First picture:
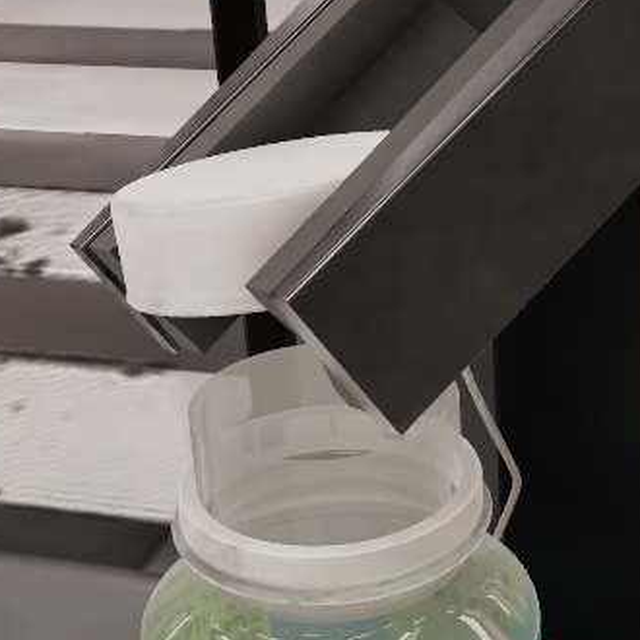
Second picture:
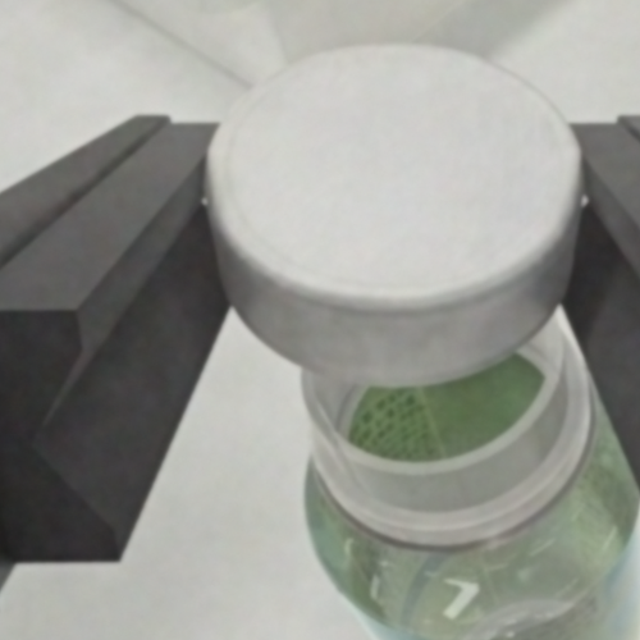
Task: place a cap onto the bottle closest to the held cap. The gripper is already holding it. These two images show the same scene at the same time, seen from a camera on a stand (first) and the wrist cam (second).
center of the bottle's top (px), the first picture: (323, 399)
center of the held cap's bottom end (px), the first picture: (293, 267)
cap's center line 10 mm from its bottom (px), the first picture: (277, 187)
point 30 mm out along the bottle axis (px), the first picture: (307, 176)
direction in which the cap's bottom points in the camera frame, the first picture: [0.16, 0.95, 0.27]
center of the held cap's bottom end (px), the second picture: (396, 241)
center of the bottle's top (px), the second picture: (428, 355)
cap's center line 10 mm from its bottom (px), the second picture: (395, 177)
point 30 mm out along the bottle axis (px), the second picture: (375, 193)
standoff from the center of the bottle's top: 19.1 mm
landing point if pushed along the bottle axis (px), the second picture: (427, 337)
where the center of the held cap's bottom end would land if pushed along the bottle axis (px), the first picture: (304, 406)

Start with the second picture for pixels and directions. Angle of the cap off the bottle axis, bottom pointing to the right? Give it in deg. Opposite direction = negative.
-11.6

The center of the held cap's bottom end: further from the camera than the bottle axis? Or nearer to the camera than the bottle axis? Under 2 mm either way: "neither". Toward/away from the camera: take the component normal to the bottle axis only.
further

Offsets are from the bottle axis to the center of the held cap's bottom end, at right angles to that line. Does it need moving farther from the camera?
No.

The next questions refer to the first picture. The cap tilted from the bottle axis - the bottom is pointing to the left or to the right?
right

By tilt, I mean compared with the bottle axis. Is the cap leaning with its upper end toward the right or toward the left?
Its upper end is leaning toward the left.
